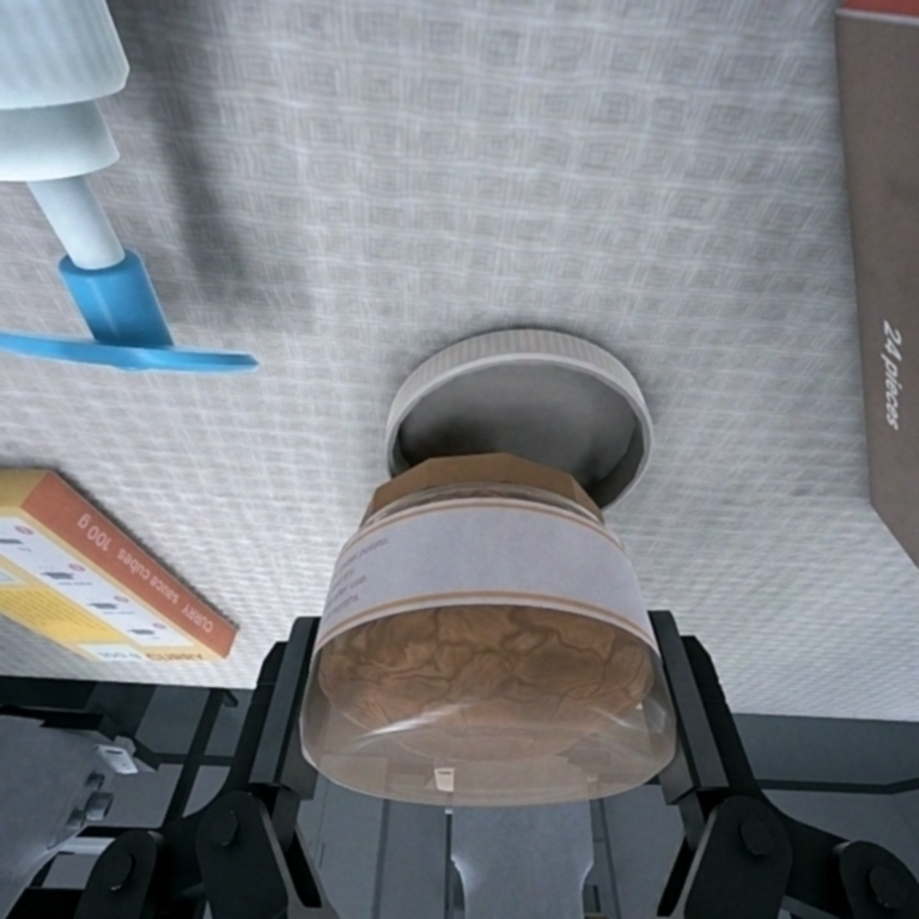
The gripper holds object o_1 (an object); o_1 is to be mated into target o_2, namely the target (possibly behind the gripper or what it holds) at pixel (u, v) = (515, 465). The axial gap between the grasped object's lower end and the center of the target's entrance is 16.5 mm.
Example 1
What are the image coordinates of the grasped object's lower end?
(480, 539)

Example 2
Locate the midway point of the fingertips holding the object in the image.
(479, 611)

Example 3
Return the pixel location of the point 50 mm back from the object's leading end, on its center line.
(483, 710)

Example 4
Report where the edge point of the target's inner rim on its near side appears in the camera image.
(515, 361)

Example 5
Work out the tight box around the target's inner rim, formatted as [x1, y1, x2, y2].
[392, 362, 644, 534]

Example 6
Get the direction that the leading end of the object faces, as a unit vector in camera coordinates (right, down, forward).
[0.02, -0.70, 0.72]

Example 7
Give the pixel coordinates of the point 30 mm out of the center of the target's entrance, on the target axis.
(522, 547)

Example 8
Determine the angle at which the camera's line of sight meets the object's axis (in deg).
54 degrees

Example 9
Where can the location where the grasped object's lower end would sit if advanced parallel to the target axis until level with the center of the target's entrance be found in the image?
(479, 498)

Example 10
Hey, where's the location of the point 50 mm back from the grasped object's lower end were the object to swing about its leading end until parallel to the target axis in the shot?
(481, 713)

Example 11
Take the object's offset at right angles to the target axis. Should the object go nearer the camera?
Yes

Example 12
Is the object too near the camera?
No

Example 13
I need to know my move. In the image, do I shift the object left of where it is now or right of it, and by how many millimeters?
Right of it, 12.2 mm

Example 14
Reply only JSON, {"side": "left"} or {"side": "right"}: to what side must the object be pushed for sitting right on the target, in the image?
{"side": "right"}

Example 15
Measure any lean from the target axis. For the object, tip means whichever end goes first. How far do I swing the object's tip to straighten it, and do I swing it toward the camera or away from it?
3°, toward the camera
